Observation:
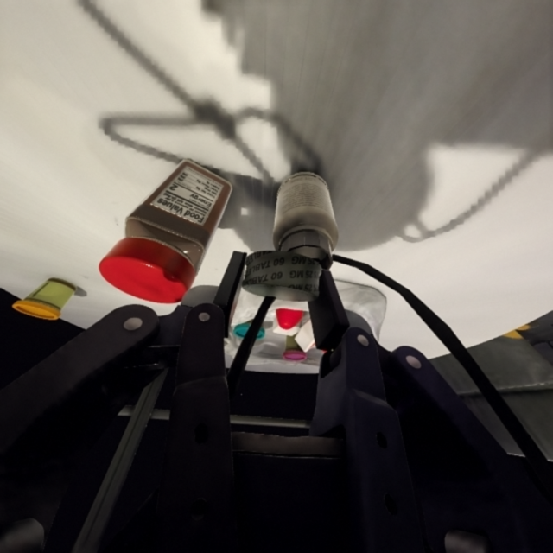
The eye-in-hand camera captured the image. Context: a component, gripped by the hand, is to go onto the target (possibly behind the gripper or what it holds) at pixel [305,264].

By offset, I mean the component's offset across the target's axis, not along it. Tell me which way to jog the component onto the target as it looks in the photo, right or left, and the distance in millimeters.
Right, 13.0 millimeters
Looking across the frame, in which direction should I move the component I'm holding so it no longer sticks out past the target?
To the right.
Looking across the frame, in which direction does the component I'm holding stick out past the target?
To the left.
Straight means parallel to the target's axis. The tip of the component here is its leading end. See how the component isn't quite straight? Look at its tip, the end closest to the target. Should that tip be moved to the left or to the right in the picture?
Left
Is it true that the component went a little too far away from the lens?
No
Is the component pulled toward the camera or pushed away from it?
pulled
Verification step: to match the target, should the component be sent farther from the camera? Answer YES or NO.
YES
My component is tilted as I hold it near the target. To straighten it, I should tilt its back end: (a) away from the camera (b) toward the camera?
b
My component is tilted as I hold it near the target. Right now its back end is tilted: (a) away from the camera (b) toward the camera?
a
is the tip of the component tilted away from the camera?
no
